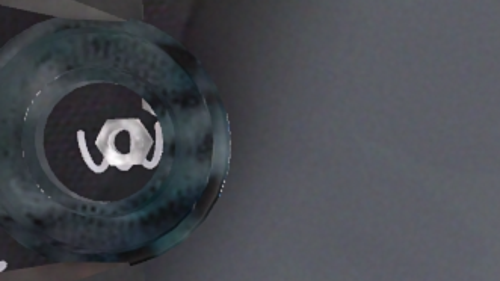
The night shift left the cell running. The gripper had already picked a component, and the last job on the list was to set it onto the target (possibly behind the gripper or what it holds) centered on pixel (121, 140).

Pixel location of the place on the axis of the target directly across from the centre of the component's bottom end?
[115, 140]
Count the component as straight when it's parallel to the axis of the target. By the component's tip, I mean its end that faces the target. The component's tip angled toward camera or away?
away
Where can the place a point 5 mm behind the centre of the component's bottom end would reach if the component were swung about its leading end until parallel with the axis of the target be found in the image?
[98, 142]
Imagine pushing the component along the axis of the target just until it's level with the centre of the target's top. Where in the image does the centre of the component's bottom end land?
[111, 142]
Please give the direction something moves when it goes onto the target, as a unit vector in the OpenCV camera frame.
[-0.10, -0.09, 0.99]
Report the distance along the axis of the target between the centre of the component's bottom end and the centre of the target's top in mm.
Hard to tell when looking along the axis: probably 0 to 7 mm. A side view would help.
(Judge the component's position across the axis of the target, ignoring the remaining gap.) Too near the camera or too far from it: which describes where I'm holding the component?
Too far from it.
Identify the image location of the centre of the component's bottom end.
[106, 142]
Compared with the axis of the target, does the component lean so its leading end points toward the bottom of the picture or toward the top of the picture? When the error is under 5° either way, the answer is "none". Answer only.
none
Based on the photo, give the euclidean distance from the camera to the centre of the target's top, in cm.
20.3 cm
